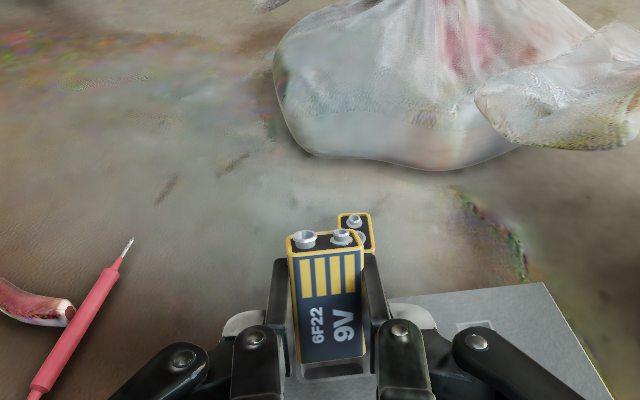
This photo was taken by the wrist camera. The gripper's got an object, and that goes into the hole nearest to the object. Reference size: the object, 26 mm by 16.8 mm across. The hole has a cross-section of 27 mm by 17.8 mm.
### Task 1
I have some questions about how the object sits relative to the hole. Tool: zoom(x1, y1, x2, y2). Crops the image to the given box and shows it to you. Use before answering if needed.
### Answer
zoom(260, 170, 490, 400)
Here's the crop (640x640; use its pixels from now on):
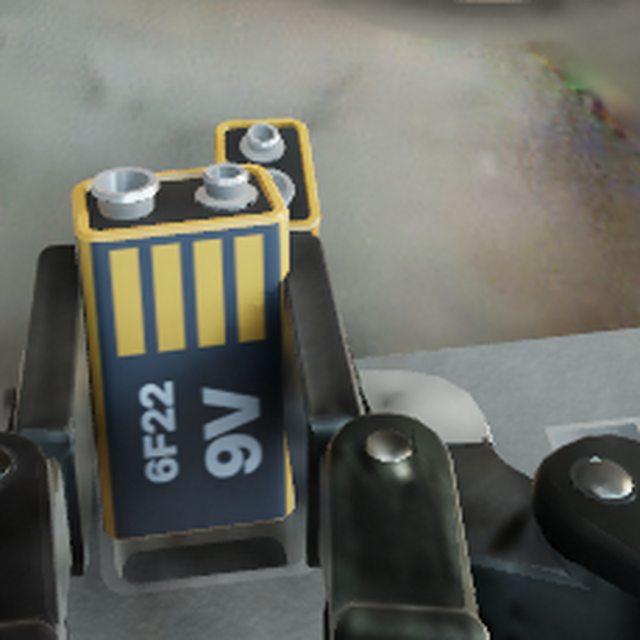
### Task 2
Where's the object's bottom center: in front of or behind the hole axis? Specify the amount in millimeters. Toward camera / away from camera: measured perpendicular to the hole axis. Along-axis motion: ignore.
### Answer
0 mm
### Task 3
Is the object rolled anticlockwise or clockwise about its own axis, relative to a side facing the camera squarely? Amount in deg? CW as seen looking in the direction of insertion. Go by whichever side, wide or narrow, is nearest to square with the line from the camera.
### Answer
6 deg anticlockwise
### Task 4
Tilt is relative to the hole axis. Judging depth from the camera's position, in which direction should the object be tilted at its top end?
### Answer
Toward the camera's position
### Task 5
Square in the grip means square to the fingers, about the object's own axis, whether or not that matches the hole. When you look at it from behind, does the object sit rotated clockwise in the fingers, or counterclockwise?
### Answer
counterclockwise
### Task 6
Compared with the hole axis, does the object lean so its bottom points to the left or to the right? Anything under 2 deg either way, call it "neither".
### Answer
neither
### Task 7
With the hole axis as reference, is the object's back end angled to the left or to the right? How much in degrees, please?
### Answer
1 deg left
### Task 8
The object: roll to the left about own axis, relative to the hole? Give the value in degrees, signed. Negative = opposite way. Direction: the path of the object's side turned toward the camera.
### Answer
-2
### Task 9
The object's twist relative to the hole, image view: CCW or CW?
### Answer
CCW
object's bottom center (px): (193, 490)
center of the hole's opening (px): (206, 513)
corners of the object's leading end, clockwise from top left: (95, 463), (272, 440), (299, 520), (103, 546)
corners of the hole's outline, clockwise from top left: (108, 466), (288, 445), (311, 563), (116, 586)
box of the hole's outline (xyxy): [108, 445, 311, 586]
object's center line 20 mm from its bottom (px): (186, 367)
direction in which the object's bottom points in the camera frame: [0.05, 0.94, 0.34]
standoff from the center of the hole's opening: 7 mm
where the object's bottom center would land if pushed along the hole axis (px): (194, 514)
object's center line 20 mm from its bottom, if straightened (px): (189, 413)
